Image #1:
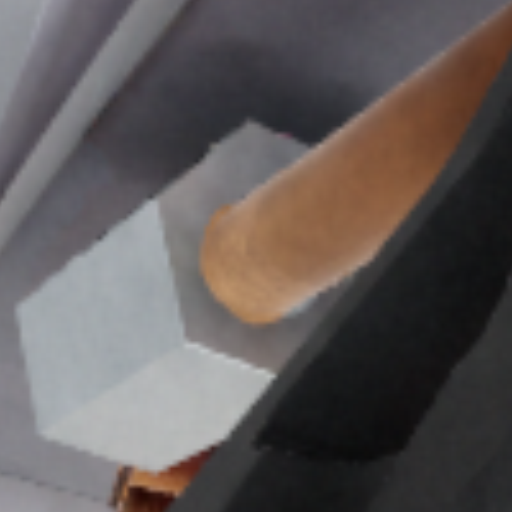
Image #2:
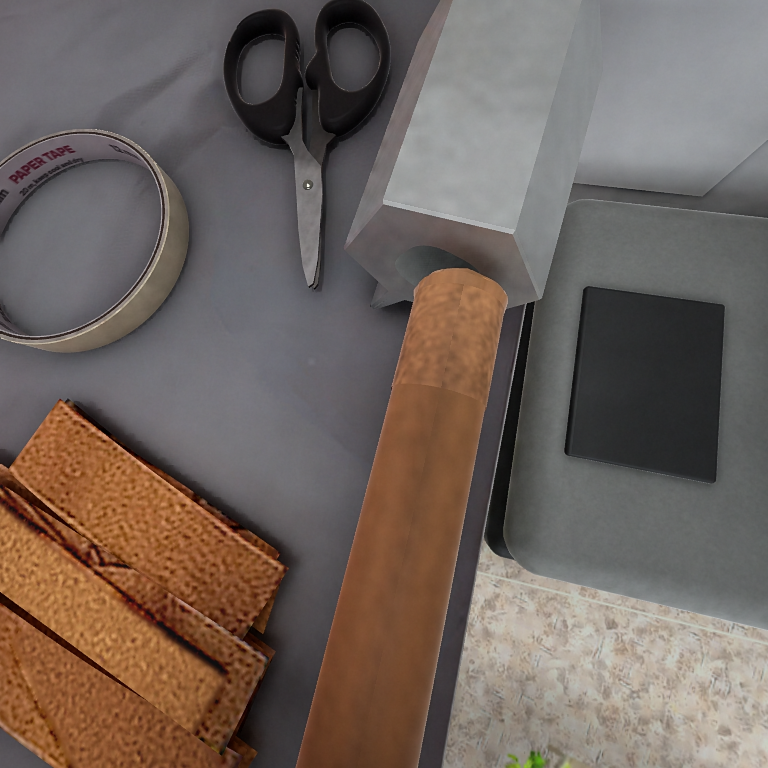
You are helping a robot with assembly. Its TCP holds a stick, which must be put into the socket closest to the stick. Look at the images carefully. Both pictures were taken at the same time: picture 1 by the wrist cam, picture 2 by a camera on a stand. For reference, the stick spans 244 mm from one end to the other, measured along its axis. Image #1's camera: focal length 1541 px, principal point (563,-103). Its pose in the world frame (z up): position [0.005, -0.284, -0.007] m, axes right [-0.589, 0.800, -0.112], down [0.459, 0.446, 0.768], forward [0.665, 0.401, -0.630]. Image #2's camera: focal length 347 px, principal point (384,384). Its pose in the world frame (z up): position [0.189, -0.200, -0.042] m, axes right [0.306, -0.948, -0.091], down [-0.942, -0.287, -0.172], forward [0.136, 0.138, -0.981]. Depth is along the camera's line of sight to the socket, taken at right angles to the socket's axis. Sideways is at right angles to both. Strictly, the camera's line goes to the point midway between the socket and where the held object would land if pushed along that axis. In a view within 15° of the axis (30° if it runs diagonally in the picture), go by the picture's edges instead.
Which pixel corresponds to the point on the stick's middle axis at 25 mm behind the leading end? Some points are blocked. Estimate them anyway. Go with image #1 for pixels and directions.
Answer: (319,219)
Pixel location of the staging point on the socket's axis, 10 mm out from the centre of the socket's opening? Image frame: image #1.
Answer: (310,231)
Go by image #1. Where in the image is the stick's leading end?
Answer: (255,262)
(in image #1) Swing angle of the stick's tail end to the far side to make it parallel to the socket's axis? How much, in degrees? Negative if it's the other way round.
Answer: 6.3
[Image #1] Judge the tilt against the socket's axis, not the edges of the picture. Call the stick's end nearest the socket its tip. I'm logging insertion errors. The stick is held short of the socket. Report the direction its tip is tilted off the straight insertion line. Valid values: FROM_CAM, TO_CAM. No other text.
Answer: FROM_CAM
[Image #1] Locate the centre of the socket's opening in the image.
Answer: (281,250)
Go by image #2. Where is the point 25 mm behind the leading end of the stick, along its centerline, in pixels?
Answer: (434,410)
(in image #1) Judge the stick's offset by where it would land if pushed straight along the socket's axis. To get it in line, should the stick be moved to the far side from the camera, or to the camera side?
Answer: To the far side from the camera, 8.8 mm.
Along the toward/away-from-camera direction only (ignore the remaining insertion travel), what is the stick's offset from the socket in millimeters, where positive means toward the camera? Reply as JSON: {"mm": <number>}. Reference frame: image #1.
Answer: {"mm": 8.8}
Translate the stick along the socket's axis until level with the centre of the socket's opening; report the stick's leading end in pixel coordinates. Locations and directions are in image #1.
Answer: (238,273)
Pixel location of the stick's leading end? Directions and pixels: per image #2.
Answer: (460,292)
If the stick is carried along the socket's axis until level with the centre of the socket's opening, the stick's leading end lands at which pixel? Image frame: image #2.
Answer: (468,266)
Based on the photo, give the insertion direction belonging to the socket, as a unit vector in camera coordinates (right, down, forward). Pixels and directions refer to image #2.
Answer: [0.31, -0.94, 0.14]
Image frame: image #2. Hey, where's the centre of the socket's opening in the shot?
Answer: (438,274)
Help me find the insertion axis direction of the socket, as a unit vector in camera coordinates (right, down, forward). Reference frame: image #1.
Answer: [-0.59, 0.46, 0.66]
